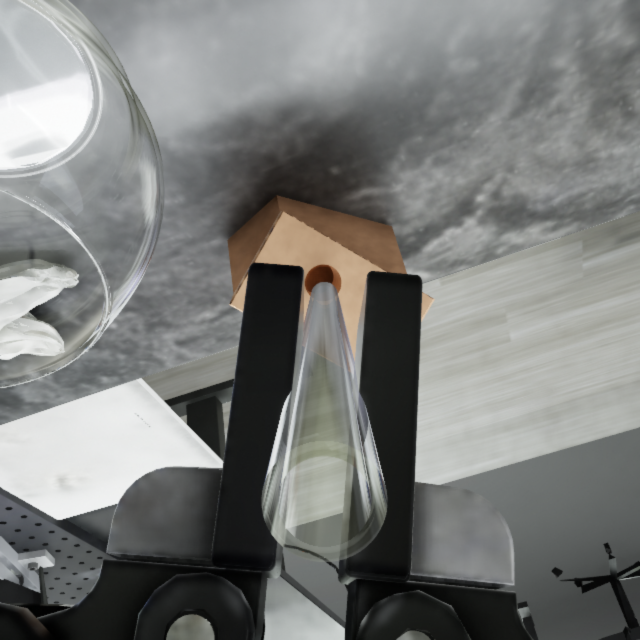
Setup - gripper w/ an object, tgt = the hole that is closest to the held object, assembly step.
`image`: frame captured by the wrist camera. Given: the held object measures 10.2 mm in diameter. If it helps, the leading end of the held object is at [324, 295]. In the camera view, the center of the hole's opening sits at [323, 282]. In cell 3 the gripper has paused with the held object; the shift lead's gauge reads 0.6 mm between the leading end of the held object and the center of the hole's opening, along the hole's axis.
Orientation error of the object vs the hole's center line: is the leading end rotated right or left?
right

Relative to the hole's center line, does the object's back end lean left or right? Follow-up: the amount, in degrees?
5° left

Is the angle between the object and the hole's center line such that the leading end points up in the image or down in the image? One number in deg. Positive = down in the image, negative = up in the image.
1

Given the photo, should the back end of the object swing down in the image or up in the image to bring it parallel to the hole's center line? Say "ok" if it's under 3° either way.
ok

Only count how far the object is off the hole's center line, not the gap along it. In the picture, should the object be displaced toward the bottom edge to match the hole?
No

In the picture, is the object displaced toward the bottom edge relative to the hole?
Yes
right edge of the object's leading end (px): [337, 295]
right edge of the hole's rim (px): [341, 282]
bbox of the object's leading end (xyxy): [311, 281, 337, 308]
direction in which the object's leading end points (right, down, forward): [0.01, -0.12, 0.99]
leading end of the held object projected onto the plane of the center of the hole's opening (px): [324, 295]
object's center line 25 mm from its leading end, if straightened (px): [330, 302]
